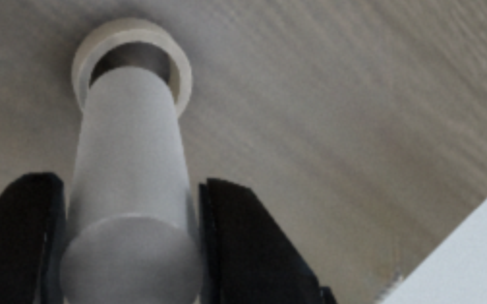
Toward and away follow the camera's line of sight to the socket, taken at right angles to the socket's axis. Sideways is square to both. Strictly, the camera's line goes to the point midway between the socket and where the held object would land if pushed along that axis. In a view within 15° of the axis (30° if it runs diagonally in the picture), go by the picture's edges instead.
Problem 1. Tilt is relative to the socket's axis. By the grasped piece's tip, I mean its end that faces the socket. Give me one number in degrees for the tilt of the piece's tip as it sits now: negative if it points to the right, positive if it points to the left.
-9°
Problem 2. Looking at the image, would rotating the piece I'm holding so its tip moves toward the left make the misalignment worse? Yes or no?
No
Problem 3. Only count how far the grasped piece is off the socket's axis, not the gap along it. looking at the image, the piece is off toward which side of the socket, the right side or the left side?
the left side
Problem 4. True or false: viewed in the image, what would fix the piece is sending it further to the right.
True
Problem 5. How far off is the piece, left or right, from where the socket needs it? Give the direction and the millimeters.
5 mm left
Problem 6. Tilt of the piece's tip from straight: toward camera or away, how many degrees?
Away, 5°
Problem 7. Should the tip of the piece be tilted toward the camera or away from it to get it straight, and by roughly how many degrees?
Toward the camera, 5°
